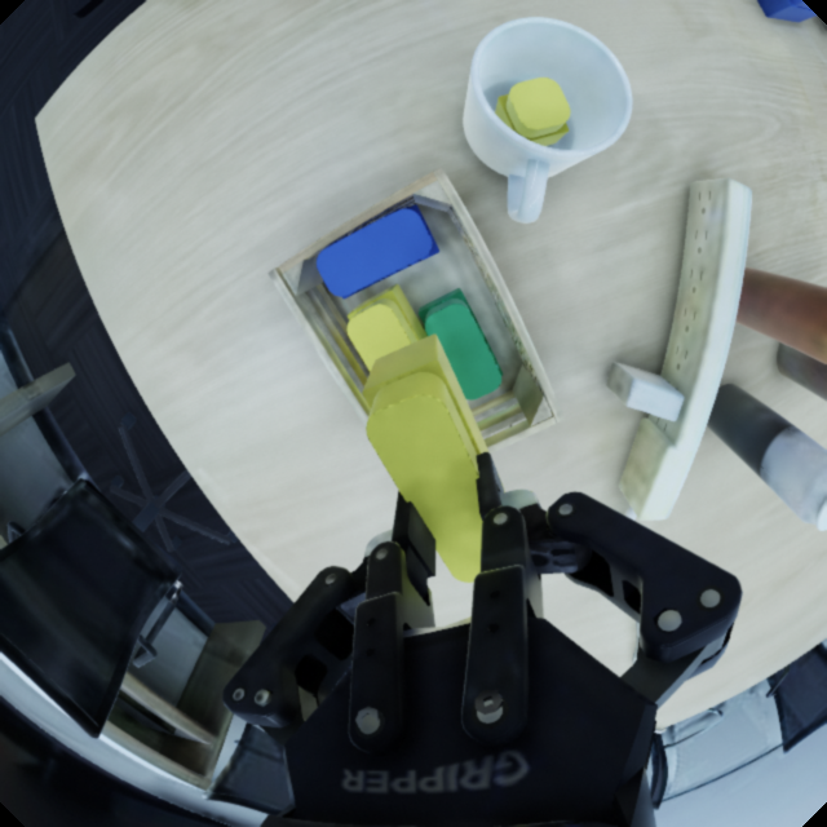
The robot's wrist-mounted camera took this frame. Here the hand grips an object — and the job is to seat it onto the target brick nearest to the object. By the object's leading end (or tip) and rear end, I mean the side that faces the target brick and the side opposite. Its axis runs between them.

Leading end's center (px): (445, 430)
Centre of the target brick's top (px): (464, 353)
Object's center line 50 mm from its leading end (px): (450, 492)
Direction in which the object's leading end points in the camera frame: [0.04, -0.44, 0.90]
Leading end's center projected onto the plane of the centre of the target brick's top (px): (444, 391)
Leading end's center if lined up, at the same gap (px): (471, 384)
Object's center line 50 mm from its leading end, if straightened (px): (447, 490)

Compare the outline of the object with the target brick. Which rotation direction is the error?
Clockwise

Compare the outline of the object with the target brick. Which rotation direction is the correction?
Counterclockwise

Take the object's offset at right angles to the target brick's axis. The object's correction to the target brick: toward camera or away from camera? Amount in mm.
Toward camera, 22.9 mm.

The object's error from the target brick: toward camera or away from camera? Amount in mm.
Away from camera, 22.9 mm.

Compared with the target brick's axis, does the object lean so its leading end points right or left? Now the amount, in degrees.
Left, 1 degree

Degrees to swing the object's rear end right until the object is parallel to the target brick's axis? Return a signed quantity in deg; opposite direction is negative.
-1
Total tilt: 2 degrees
